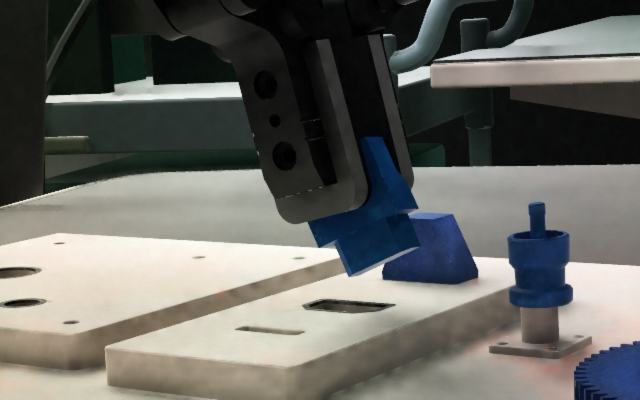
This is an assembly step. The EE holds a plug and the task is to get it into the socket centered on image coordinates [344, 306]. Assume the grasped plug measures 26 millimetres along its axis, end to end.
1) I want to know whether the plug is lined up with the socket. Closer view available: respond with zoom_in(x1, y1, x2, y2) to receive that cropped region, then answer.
zoom_in(280, 170, 510, 400)
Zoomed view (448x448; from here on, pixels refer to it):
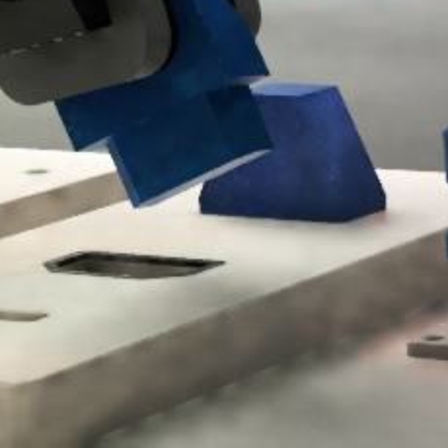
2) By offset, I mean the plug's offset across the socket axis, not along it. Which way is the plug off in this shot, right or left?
It's off to the right.
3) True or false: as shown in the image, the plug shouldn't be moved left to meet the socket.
False
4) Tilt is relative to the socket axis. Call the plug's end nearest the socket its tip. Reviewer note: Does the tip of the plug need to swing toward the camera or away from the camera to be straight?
The tip needs to swing 15° away from the camera.
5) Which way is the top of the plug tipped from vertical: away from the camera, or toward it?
away
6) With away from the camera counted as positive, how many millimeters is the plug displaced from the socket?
-9.4 mm
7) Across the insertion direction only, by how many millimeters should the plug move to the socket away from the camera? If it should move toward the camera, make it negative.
+9.4 mm
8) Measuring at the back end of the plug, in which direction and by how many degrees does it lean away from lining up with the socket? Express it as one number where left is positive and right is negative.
+20°
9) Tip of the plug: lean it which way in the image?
Left
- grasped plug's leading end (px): (200, 180)
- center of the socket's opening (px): (125, 265)
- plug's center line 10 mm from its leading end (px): (166, 101)
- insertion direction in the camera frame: [0.05, 0.99, 0.13]
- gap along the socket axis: 1.14 cm
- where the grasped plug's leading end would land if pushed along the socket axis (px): (205, 277)
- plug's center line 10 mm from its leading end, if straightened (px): (196, 94)
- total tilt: 25°
